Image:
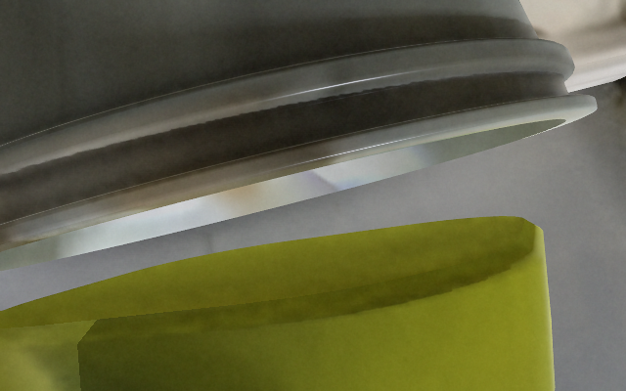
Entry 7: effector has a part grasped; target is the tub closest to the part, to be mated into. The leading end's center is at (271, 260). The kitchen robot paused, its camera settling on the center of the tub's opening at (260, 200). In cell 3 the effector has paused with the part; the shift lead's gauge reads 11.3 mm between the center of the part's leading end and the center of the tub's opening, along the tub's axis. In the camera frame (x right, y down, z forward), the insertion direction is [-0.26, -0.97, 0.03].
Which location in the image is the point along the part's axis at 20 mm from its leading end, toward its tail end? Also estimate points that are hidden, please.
(291, 376)
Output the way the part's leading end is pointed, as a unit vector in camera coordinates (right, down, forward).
[-0.17, -0.99, 0.00]
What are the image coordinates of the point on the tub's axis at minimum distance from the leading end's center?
(274, 253)
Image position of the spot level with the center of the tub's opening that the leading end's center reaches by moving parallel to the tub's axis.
(254, 195)
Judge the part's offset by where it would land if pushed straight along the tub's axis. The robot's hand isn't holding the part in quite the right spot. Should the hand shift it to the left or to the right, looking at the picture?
It should shift it to the right.
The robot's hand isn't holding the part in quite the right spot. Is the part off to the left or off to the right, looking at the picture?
It's off to the left.
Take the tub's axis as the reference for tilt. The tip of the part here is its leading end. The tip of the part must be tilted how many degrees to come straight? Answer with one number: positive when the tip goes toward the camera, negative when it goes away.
-2°
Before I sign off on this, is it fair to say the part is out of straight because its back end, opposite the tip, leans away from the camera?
Yes
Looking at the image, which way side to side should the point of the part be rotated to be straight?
Left
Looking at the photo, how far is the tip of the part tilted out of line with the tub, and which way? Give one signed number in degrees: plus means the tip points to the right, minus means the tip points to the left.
5°
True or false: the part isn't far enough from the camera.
True
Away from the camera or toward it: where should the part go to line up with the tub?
Away from it
